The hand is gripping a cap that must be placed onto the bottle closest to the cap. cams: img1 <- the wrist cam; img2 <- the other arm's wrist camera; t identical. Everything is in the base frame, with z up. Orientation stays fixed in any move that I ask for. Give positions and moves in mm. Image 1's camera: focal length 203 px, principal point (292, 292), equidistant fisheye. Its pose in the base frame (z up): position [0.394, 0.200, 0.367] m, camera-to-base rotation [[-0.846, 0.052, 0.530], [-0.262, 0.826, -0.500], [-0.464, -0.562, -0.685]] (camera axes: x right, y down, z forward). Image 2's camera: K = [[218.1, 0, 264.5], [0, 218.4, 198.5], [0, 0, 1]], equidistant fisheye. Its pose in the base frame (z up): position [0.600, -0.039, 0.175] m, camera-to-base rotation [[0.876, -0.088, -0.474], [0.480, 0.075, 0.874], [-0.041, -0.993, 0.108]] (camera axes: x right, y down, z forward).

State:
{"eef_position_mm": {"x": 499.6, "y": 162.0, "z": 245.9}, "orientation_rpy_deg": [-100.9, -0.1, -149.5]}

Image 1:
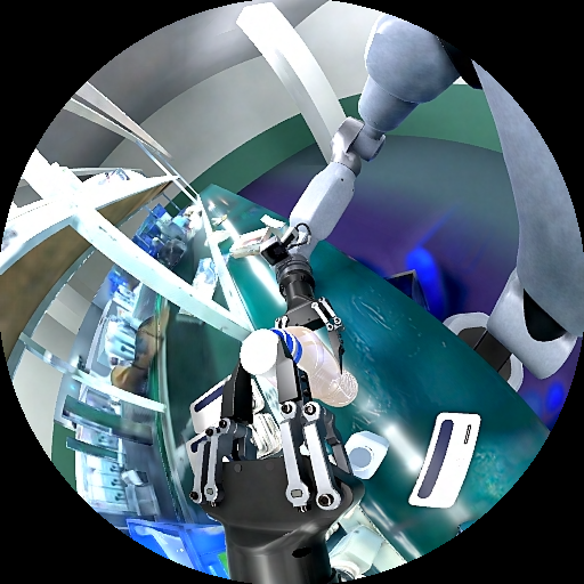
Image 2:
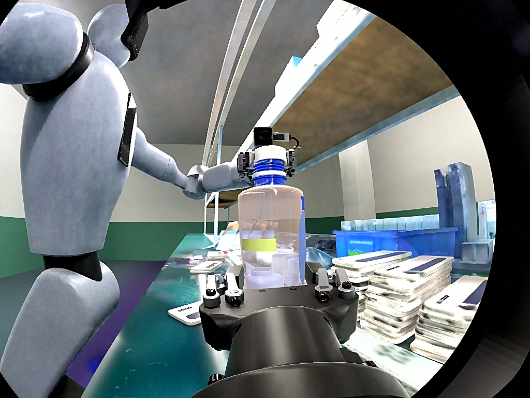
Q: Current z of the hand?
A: 245.9
